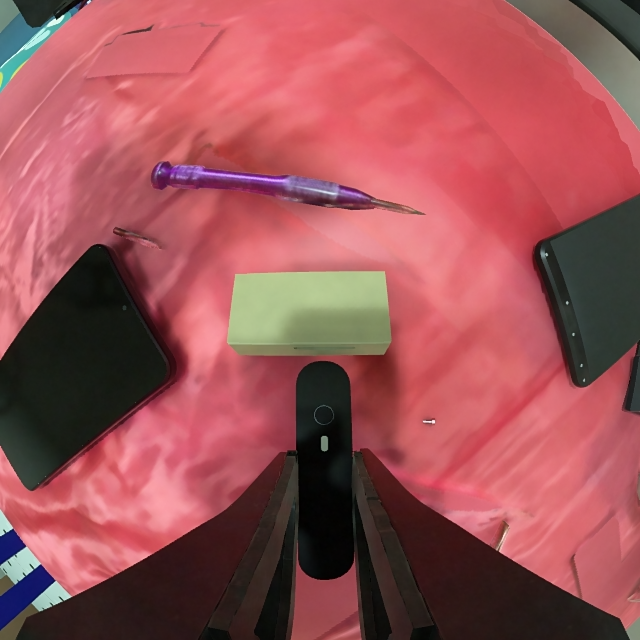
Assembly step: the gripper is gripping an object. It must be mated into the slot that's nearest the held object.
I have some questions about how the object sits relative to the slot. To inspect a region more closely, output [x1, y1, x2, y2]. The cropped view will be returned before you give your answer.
[210, 280, 470, 540]
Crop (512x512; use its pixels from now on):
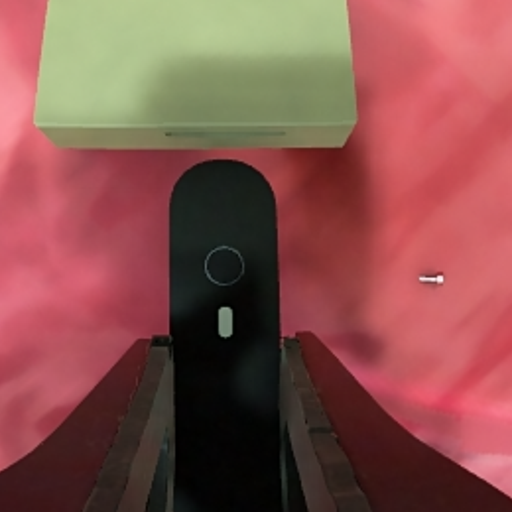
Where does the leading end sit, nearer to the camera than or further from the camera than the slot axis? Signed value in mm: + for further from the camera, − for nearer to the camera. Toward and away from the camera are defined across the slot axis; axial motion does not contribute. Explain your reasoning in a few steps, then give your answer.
Leading end at x=222, y=159, slot at x=225, y=134
Gap along the axis ≈ 2.3 mm
Pushed straight in, it lands at x=221, y=146
Its miss has a component of 12.2 px further from the camera
Scale that way ≈ 1.78 px/mm
Offset = 12.2 / 1.78 = 6.9 mm
So: 6.9
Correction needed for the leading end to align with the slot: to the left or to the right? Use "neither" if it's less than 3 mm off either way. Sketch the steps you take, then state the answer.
Leading end at x=222, y=159, slot at x=225, y=134
Gap along the axis ≈ 2.3 mm
Pushed straight in, it lands at x=221, y=146
Its miss has a component of 3.7 px to the left
Scale that way ≈ 6.18 px/mm
Offset = 3.7 / 6.18 = 0.6 mm
So: neither
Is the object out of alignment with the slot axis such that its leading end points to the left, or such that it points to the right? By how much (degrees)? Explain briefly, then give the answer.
Leading end at x=222, y=159
50 mm back along its center line: x=227, y=463
If it were straight, that would be at x=222, y=464
The difference has a component of 5.6 px to the right
At about 6.45 px/mm, that's 5.6 / 6.45 = 0.9 mm
Its back end leans asin(0.9 / 50) = 1° that way, so its leading end points to the left
So: left, 1°
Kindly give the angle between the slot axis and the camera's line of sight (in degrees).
73°
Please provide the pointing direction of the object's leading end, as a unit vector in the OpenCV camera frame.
[-0.02, -0.93, 0.37]
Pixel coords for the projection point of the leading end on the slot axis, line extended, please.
x=225, y=148
